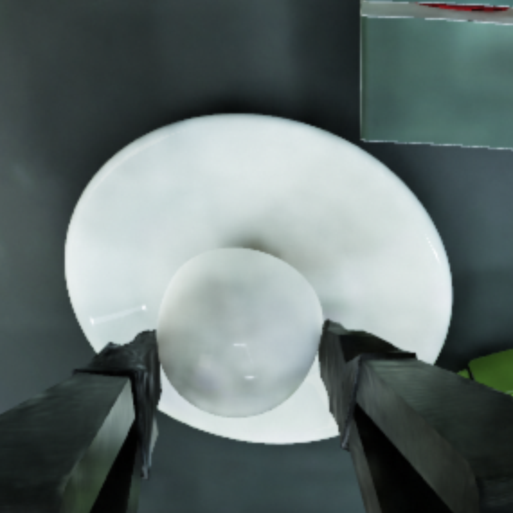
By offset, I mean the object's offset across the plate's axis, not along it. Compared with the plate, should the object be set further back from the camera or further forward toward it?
Further back
